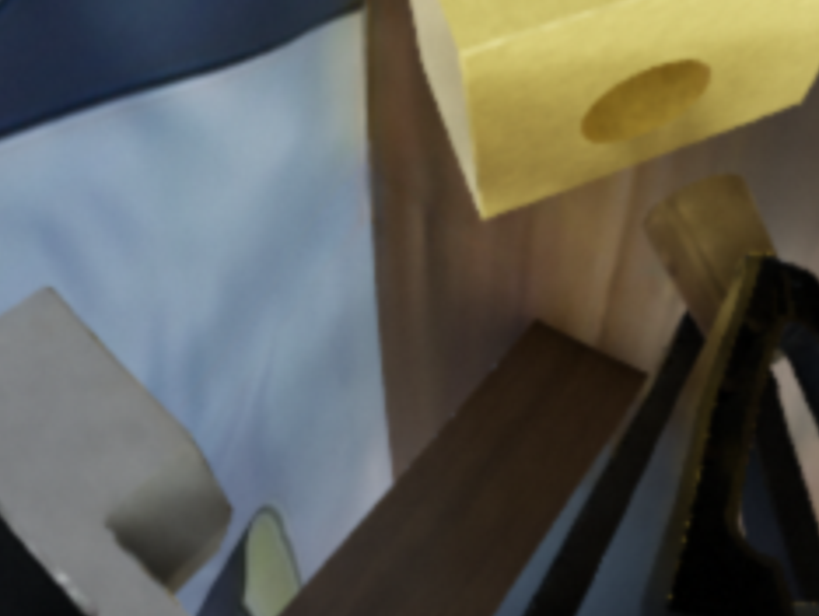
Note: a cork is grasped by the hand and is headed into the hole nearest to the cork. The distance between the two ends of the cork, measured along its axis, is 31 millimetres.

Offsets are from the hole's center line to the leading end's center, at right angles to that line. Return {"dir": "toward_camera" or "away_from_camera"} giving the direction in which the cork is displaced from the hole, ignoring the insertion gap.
{"dir": "away_from_camera"}
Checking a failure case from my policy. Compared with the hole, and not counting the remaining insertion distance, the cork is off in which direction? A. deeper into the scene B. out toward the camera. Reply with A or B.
A
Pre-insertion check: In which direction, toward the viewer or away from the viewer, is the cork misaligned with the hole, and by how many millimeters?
Away from the viewer, 19 mm
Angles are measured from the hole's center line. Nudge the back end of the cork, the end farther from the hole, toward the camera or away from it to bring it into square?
Away from it
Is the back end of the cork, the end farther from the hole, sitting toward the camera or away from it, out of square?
Toward the camera
